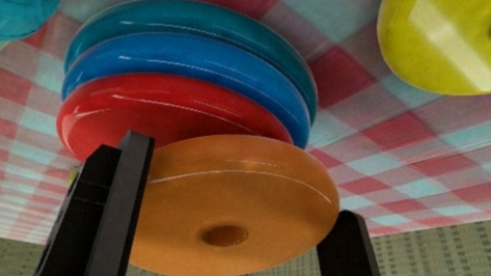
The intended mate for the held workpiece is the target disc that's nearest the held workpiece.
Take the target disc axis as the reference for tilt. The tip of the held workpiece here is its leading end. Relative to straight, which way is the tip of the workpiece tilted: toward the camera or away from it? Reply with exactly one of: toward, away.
away

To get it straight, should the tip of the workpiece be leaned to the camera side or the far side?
Lean it 16° to the camera side.

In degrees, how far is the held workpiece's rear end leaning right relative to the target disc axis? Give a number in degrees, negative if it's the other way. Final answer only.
+8

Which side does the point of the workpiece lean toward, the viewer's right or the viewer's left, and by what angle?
The viewer's left, 8°

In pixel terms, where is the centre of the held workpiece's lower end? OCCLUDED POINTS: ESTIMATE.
(224, 205)

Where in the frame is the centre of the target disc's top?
(178, 166)

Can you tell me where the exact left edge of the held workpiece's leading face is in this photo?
(110, 202)

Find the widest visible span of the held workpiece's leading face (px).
219

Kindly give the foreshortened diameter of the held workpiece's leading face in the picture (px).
119

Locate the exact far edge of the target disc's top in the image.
(178, 199)

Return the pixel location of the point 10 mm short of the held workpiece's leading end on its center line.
(225, 229)

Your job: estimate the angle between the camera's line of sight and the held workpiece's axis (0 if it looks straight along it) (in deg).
59

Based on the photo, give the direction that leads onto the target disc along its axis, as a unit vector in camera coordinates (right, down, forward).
[0.08, -0.82, 0.57]

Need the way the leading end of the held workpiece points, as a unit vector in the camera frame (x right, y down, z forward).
[-0.11, -0.66, 0.74]

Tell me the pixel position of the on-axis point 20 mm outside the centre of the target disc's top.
(167, 214)

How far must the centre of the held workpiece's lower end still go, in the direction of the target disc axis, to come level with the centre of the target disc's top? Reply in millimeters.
14.0 mm

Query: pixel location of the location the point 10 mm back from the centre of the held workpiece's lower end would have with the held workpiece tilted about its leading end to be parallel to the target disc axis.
(220, 231)

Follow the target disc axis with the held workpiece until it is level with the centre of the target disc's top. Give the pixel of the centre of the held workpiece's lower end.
(228, 172)

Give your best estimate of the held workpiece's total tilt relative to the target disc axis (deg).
17
